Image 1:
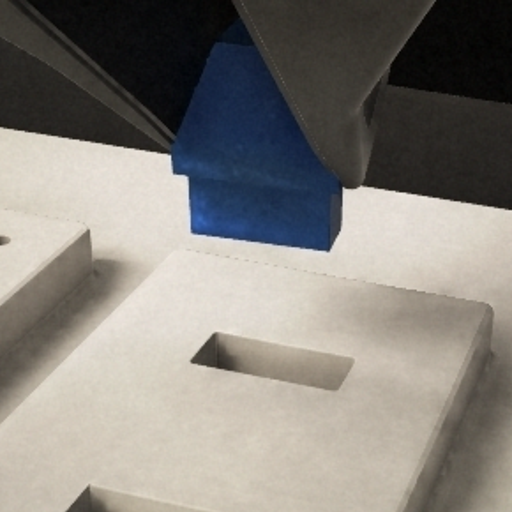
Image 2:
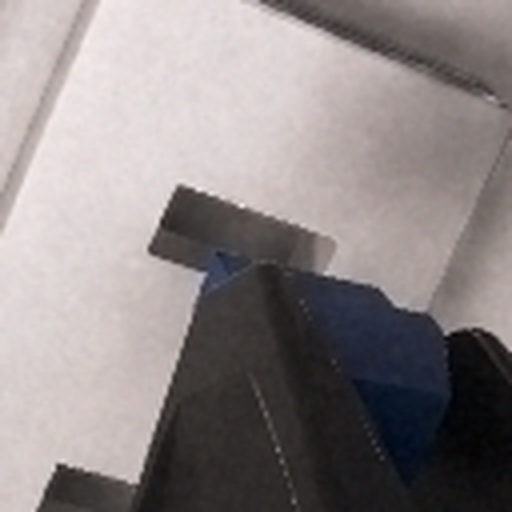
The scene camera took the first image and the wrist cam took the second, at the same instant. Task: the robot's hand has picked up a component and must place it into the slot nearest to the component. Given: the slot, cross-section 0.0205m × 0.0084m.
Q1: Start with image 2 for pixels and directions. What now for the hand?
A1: Swing the component's rear end 2.3° up in the image, pivoting on its leading end. Roll it 5.3° clockwise, as seen from its rear end. Move the component 1.6 mm down in the image. Then push it straight in.
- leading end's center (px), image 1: x=267, y=231
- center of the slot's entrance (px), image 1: x=273, y=359
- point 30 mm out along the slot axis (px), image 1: x=271, y=147
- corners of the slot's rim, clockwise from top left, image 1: x=214, y=330, x=357, y=357, x=337, y=390, x=188, y=362
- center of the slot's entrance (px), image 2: x=245, y=247
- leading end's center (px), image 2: x=287, y=298
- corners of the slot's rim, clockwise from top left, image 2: x=176, y=183, x=341, y=240, x=311, y=307, x=146, y=253
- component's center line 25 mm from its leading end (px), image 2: x=375, y=428
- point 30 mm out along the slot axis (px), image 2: x=331, y=365
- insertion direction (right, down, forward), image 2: [-0.34, -0.25, 0.91]
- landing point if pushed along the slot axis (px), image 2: x=241, y=234
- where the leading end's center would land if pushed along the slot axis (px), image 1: x=268, y=353
